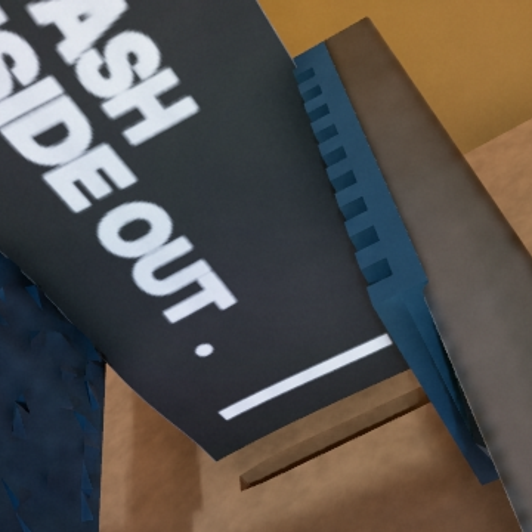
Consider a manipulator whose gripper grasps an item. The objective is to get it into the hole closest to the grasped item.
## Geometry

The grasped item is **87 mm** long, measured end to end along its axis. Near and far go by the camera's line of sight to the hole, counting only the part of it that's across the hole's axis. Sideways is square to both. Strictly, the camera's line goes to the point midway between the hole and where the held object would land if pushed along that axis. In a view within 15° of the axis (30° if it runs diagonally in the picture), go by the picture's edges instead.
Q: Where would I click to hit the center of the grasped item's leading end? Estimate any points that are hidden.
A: (330, 406)
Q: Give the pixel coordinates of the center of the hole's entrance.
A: (358, 424)
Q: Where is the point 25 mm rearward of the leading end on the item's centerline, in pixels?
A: (251, 307)
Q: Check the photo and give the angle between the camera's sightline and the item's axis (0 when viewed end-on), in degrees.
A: 40°
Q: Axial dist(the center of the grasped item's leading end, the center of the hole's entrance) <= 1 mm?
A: No
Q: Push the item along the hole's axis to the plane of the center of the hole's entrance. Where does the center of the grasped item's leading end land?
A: (353, 436)
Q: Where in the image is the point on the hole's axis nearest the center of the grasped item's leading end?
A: (335, 394)
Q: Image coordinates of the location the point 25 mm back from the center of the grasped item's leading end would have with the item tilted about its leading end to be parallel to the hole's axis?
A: (247, 300)
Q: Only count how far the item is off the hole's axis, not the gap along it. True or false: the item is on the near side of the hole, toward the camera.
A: True
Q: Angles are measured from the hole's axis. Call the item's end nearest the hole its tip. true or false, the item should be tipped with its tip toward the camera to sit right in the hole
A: true
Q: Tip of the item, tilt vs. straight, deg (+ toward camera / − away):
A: -4°
